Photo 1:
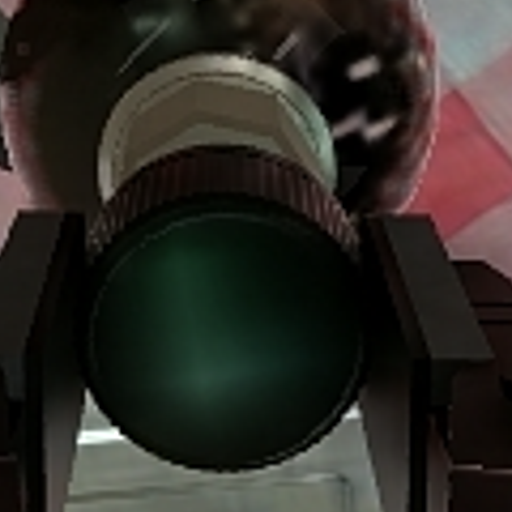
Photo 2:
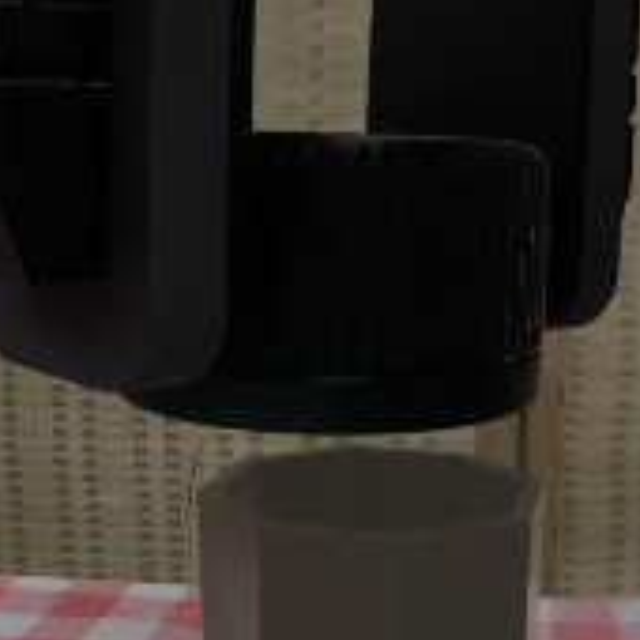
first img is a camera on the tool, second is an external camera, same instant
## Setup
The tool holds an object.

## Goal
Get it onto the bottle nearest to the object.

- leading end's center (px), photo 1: (222, 273)
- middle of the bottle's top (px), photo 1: (216, 215)
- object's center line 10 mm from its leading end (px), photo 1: (222, 311)
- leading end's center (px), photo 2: (327, 386)
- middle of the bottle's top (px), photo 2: (374, 485)
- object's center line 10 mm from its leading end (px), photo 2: (330, 244)
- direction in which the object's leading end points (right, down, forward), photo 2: [-0.05, 0.98, 0.21]
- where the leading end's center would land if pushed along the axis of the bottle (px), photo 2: (327, 474)
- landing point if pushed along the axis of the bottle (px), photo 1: (221, 251)
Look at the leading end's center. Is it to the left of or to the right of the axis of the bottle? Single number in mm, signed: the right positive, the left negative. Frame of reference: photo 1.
0.5
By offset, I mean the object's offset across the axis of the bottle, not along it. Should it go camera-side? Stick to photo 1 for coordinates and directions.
Yes.
